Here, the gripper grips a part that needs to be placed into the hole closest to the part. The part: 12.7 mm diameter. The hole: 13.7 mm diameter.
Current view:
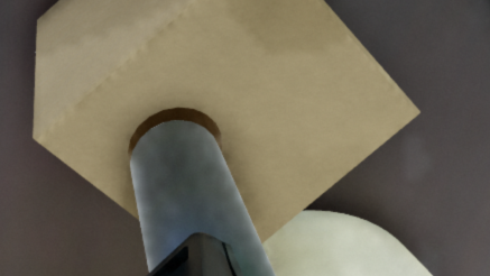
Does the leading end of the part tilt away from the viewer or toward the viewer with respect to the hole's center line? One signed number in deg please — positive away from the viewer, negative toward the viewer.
+7

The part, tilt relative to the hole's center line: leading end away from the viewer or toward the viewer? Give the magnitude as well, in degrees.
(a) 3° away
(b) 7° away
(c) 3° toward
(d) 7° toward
b
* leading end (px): (175, 159)
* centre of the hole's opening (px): (175, 148)
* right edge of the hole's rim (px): (221, 135)
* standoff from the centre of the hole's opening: 3 mm
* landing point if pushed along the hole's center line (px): (172, 148)
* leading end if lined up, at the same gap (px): (178, 159)
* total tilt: 7°
